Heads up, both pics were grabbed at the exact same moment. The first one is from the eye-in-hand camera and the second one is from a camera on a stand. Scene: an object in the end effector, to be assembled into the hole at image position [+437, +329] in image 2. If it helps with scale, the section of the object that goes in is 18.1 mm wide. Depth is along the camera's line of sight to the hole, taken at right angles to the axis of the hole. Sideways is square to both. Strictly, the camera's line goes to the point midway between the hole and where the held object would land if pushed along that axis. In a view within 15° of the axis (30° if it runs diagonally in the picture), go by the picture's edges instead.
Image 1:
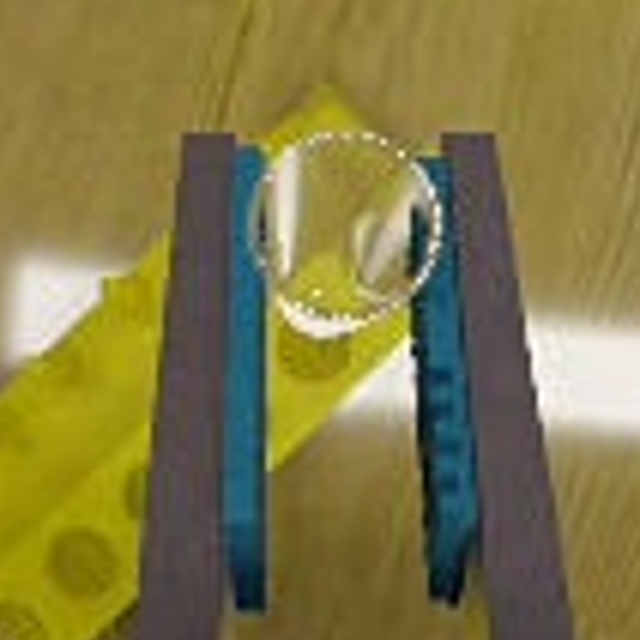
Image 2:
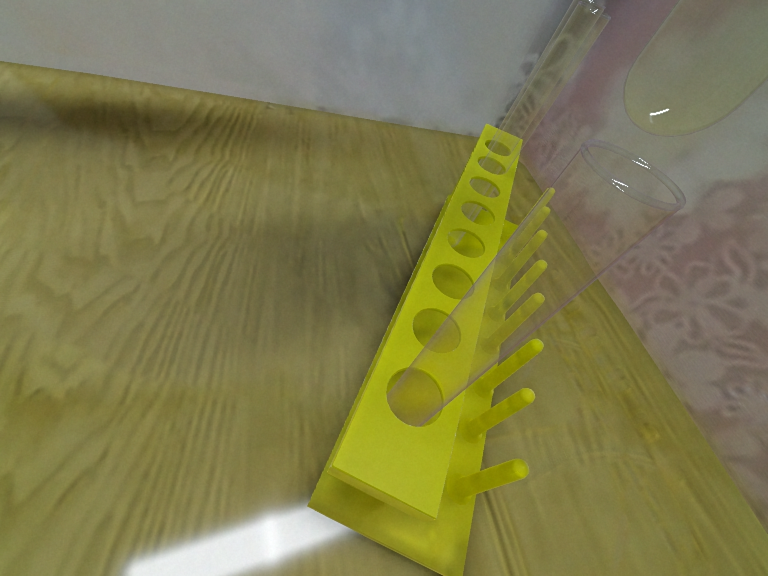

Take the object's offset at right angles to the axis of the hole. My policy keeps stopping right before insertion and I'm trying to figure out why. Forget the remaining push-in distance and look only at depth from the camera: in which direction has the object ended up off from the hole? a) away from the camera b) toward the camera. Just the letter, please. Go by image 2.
b
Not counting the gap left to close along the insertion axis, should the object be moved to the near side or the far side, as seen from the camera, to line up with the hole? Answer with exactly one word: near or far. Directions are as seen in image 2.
far
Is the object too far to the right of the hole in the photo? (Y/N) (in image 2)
Y
